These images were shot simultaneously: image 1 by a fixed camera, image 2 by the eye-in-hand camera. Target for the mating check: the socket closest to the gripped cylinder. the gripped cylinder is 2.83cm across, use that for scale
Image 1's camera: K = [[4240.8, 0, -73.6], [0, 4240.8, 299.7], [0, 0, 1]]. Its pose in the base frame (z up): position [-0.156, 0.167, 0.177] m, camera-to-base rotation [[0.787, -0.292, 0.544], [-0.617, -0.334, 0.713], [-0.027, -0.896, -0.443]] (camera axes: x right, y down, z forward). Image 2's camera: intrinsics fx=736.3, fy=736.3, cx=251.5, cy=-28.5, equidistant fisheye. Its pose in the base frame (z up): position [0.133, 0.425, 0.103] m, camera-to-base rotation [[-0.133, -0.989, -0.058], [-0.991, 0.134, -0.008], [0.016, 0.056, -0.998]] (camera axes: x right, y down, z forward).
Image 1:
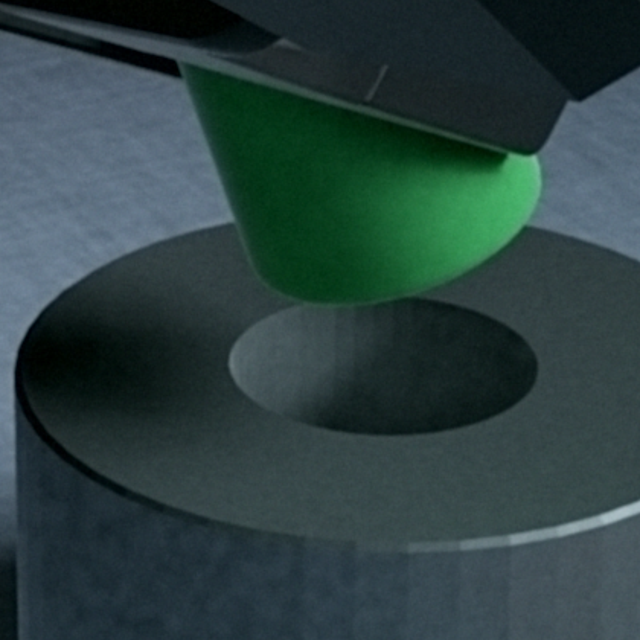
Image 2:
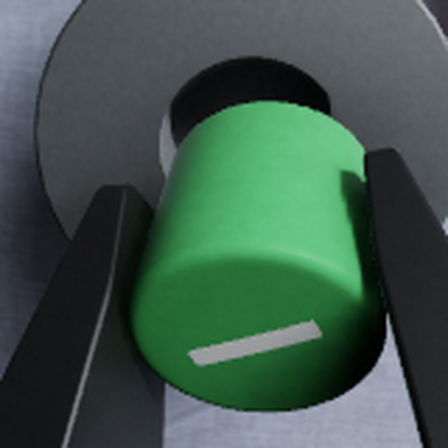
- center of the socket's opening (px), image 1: (383, 363)
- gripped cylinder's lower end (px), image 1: (397, 225)
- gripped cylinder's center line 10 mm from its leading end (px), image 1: (366, 136)
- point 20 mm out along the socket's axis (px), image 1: (387, 173)
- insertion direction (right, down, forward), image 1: [0.03, 0.90, 0.44]
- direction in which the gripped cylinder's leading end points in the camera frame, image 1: [0.33, 0.82, 0.47]
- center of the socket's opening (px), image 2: (252, 147)
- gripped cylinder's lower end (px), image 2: (272, 185)
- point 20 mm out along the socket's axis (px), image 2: (254, 191)
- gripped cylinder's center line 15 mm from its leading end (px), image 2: (264, 257)
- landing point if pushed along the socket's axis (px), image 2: (268, 151)
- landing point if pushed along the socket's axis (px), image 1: (393, 375)
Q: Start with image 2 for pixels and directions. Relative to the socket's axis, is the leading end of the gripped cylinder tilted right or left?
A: right
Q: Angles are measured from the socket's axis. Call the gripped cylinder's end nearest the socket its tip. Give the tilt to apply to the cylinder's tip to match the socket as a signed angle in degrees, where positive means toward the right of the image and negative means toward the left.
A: -7°
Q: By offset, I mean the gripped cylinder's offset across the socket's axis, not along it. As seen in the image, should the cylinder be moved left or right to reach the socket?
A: Left
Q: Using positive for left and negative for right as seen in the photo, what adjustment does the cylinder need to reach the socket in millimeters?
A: +2.5 mm
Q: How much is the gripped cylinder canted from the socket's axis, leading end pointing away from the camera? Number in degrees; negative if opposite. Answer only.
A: -17
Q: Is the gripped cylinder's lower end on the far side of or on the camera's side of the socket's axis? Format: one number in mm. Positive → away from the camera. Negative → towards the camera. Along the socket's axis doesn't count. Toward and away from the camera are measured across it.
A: 0.9
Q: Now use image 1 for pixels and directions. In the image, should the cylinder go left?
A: Yes
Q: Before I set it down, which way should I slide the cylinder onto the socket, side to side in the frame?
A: Left
